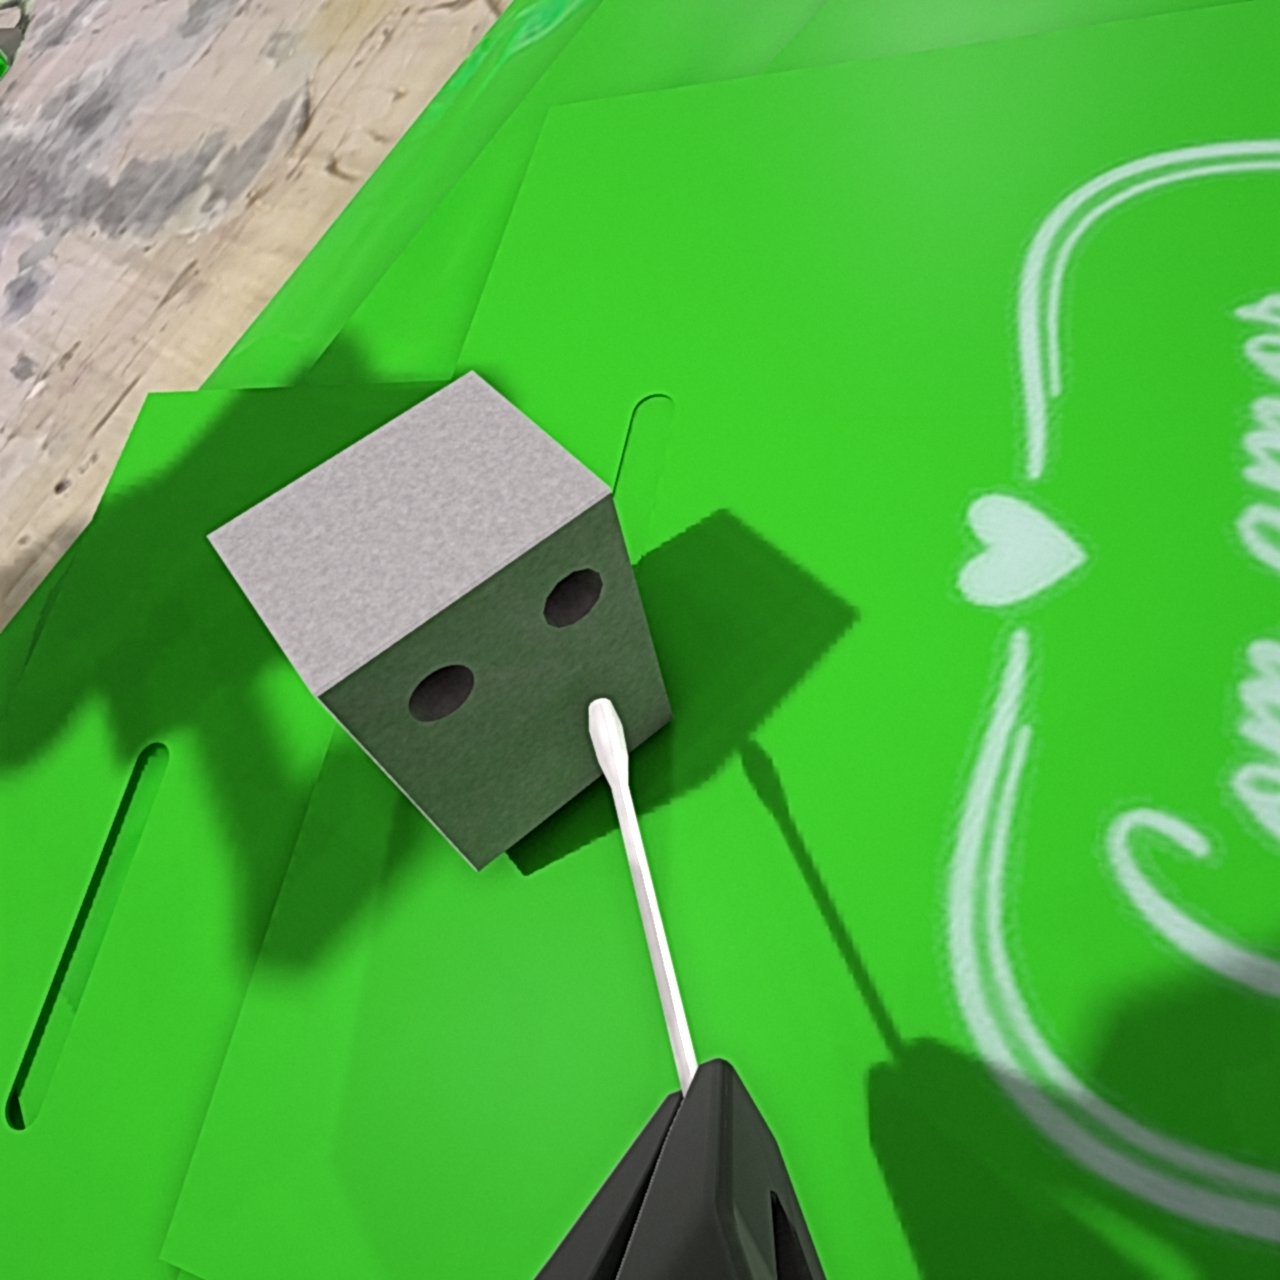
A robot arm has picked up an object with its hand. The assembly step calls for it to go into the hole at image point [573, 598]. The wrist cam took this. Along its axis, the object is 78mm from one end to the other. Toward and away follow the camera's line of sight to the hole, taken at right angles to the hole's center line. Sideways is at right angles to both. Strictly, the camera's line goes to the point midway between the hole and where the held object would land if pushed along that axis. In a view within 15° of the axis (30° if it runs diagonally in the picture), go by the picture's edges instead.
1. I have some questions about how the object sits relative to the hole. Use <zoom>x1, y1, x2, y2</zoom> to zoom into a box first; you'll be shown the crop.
<zoom>500, 420, 920, 840</zoom>
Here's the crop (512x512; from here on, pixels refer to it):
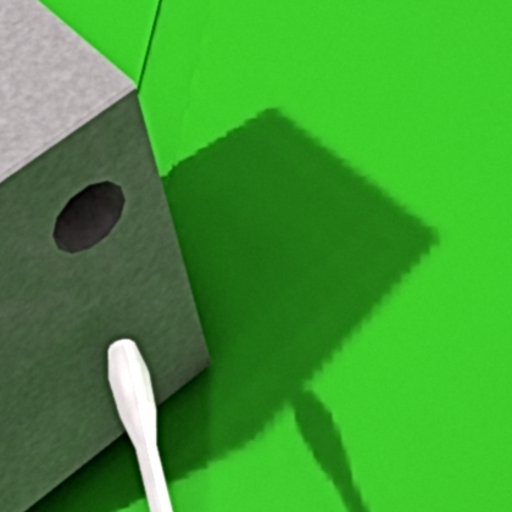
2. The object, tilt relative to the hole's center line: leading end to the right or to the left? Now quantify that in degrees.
Right, 23 degrees
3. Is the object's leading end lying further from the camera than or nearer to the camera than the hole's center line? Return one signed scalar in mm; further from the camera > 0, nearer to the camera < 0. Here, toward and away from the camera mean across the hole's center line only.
+14.9
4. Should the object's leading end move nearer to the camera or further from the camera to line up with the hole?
Nearer
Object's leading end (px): (120, 340)
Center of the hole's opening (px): (89, 217)
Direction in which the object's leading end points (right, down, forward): [-0.22, -0.75, 0.62]
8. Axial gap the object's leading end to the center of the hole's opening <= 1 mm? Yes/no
No
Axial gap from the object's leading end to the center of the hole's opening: 6.2 mm
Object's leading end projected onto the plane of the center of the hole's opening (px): (92, 310)
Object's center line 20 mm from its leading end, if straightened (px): (221, 448)
